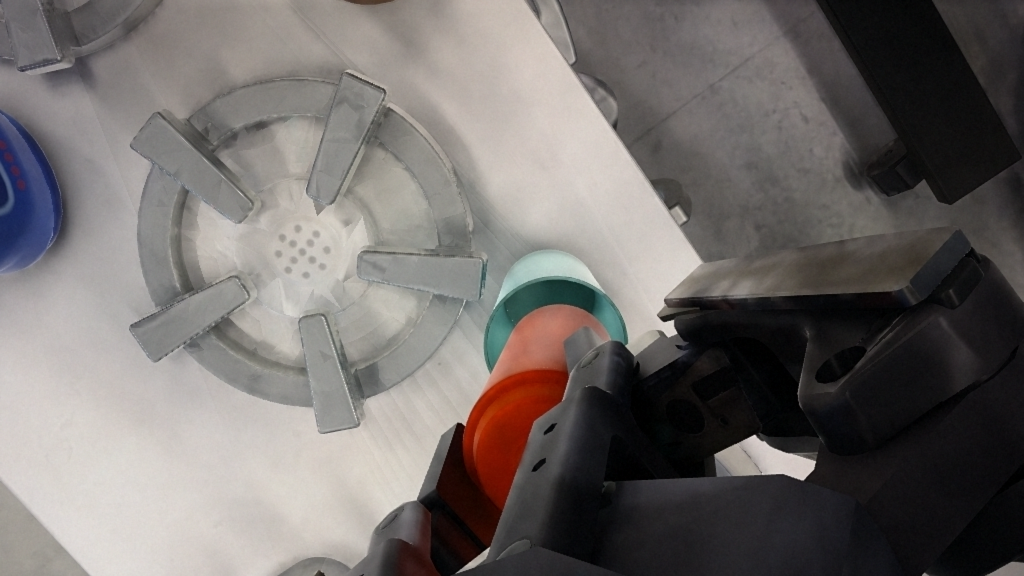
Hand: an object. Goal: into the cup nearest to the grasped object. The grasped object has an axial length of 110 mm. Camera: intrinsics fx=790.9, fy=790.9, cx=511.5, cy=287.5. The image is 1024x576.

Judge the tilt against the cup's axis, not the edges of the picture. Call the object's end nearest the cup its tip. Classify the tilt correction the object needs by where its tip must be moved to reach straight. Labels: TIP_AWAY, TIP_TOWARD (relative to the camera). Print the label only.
TIP_TOWARD
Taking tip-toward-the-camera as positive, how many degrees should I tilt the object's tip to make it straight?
5.6 degrees
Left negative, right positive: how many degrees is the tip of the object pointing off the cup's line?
4.1°
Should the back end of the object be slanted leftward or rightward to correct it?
It should be slanted rightward.
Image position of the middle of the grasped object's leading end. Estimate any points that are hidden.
(559, 356)
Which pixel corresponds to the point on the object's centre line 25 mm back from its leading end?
(556, 377)
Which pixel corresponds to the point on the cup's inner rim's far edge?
(564, 410)
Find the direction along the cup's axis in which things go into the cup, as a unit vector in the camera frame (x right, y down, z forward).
[0.01, -0.23, 0.97]
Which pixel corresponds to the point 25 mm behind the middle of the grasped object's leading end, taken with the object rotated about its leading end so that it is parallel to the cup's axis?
(564, 384)
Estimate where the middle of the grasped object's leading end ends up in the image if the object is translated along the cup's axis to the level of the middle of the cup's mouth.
(558, 346)
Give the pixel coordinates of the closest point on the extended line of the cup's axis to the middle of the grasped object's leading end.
(557, 357)
